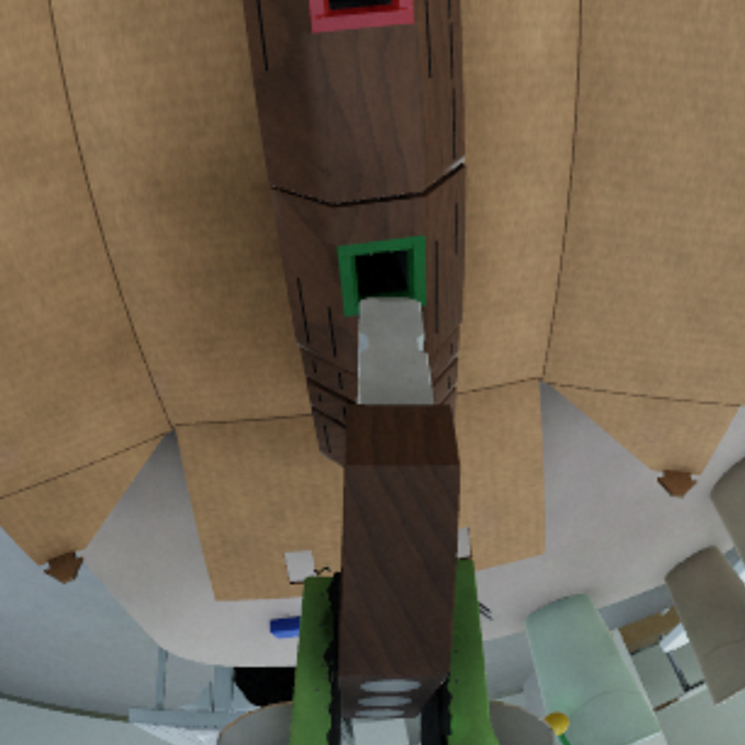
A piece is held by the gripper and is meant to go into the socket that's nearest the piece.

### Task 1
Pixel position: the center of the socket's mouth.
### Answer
(383, 277)

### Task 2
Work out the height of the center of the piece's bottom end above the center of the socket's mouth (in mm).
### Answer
20 mm

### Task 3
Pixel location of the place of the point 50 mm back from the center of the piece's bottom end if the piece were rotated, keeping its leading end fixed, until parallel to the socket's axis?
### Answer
(444, 516)

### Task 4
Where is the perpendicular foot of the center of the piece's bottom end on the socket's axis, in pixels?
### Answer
(398, 327)

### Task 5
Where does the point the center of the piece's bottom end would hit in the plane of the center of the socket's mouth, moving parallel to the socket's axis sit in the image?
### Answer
(374, 264)

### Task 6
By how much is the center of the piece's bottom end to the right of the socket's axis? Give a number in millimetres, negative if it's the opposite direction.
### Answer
-1

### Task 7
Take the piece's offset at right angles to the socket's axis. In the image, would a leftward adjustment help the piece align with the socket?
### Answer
No

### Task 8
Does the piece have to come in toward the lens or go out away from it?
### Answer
out

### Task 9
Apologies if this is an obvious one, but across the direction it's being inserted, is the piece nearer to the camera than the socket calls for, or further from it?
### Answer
nearer

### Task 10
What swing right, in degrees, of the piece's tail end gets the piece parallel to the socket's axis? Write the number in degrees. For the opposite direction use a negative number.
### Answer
+7

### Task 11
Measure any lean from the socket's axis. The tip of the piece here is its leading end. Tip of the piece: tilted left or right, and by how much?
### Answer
Right by 7°

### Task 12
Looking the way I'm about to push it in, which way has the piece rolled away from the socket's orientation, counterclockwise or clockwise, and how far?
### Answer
Clockwise, 6°.

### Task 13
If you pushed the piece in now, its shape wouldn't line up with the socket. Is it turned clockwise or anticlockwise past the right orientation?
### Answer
It's turned clockwise past it.
